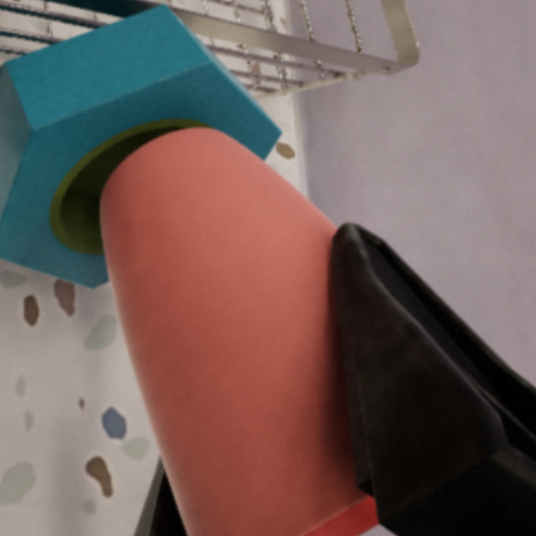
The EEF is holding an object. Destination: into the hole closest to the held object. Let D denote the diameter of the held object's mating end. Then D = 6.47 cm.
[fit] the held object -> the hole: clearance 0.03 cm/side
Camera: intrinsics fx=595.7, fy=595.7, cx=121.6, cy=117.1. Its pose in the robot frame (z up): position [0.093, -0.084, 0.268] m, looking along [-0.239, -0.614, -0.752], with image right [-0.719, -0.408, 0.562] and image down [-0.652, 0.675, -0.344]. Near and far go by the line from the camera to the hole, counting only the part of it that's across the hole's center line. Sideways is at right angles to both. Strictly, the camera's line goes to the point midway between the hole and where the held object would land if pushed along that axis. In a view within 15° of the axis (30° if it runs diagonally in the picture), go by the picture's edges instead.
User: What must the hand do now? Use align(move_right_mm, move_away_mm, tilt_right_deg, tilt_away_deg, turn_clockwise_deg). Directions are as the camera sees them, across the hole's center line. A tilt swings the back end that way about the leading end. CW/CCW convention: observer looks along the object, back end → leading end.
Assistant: align(-10.1, 15.3, 0, 0, 0)
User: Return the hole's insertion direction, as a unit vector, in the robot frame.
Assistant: [0.53, -0.69, -0.49]
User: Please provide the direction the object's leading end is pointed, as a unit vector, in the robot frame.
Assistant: [0.53, -0.70, -0.49]
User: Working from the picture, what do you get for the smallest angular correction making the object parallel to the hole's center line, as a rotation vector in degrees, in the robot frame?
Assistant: [0, 0, 0]
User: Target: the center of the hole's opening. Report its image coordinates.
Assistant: [142, 192]
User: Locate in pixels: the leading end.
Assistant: [168, 181]
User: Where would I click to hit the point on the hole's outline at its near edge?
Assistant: [113, 144]
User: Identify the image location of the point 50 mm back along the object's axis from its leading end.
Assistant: [241, 306]
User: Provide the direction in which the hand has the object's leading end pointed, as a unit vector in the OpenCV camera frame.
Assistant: [-0.37, -0.65, 0.67]
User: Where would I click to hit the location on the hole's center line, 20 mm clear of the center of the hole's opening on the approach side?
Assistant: [164, 233]
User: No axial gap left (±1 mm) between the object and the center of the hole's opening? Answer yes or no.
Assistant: no
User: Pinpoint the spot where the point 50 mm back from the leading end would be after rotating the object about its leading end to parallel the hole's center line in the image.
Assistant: [242, 305]
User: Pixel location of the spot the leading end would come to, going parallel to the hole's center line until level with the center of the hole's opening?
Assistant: [154, 157]
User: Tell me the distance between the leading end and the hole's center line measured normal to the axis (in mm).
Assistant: 18 mm
